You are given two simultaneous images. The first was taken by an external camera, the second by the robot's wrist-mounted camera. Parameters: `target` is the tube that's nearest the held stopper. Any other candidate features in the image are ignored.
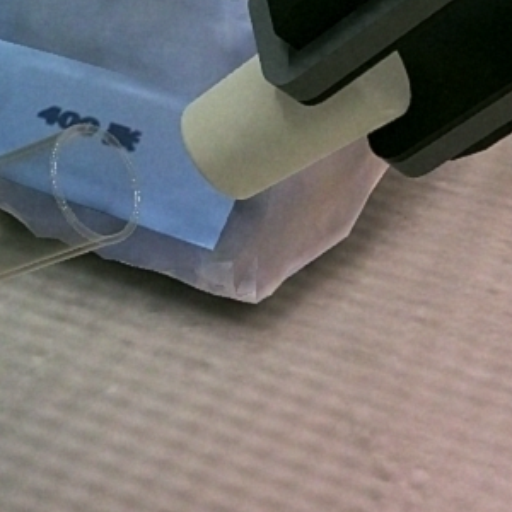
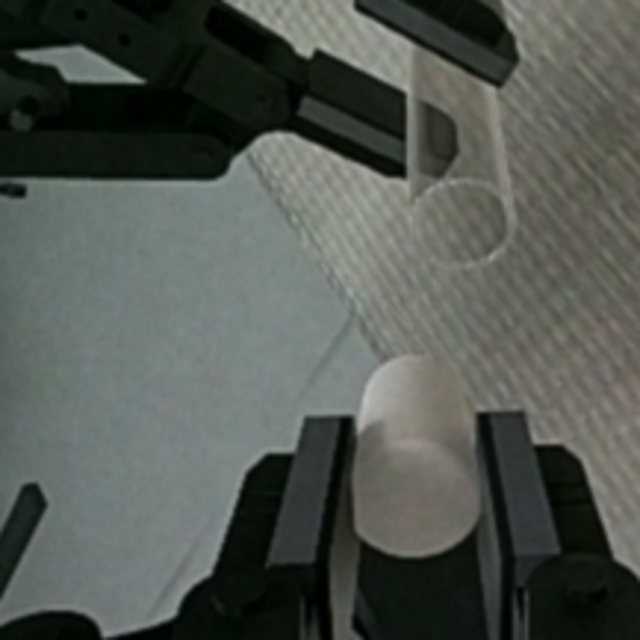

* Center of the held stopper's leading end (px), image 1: (214, 154)
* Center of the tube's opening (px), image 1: (99, 182)
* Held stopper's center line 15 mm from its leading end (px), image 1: (292, 104)
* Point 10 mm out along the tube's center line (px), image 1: (144, 166)
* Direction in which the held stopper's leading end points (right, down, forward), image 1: [-0.81, 0.46, 0.37]
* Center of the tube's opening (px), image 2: (462, 226)
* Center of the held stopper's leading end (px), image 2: (414, 396)
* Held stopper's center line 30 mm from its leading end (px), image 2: (414, 504)
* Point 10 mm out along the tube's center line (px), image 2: (465, 258)
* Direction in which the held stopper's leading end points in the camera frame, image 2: [-0.07, -0.41, 0.91]
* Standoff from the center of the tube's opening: 34.4 mm
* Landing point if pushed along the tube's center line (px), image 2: (412, 272)
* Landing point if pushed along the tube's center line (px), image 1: (49, 214)
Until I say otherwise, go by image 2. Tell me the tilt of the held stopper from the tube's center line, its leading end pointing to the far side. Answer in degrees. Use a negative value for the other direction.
14
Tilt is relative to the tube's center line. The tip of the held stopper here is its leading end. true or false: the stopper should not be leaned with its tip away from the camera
true
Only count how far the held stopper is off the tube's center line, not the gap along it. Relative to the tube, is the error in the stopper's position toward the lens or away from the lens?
Away from the lens
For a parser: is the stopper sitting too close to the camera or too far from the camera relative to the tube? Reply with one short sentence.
It is too far from the camera.
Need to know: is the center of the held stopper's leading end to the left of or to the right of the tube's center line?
Left
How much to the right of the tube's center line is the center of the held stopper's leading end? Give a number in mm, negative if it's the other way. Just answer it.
-9.8
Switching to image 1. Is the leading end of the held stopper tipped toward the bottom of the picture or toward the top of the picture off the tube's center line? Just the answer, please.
Down
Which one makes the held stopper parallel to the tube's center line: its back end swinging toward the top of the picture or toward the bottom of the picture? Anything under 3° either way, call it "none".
Down
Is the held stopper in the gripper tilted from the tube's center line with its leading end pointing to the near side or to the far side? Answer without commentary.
Near side
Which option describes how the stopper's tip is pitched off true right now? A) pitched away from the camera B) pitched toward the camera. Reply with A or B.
B
